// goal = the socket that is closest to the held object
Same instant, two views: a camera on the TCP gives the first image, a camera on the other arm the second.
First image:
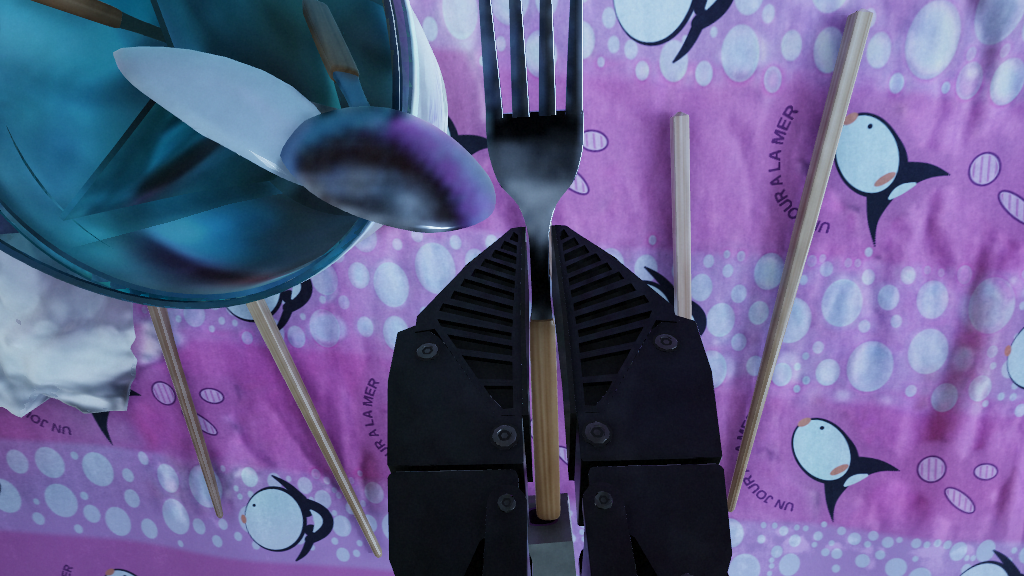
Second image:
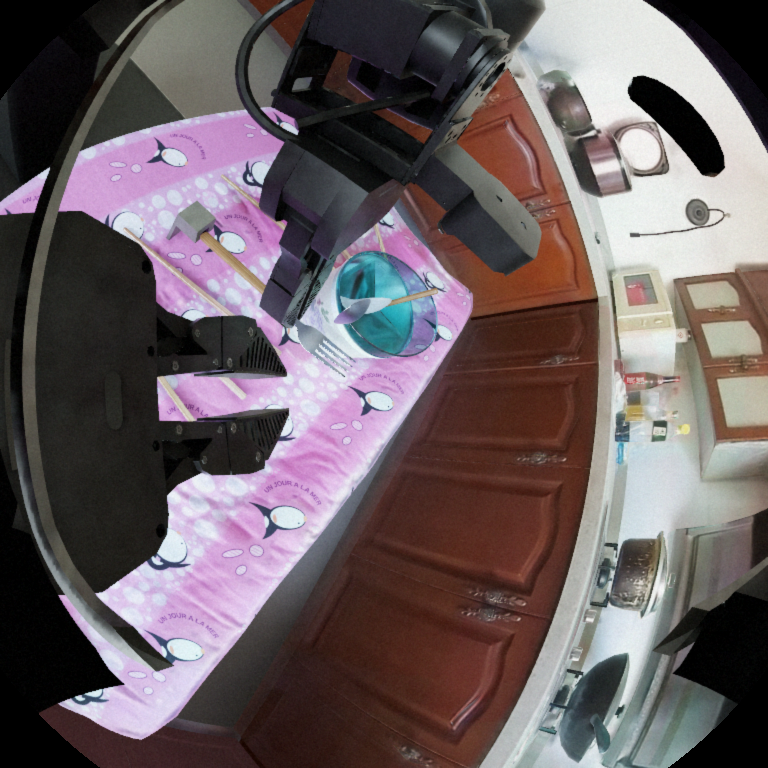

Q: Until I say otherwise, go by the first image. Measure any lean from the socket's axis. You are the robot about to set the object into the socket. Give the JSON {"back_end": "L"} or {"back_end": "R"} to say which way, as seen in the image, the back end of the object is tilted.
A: {"back_end": "R"}
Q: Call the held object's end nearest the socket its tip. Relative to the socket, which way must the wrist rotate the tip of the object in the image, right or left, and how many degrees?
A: Right, 3 degrees
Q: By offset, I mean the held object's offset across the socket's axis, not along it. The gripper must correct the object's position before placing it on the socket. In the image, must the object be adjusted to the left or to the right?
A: To the left
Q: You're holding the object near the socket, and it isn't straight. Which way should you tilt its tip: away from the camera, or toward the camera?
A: toward
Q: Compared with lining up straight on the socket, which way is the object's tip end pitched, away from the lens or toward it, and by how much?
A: Away from the lens, 6°
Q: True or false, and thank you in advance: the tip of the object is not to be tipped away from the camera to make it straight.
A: True
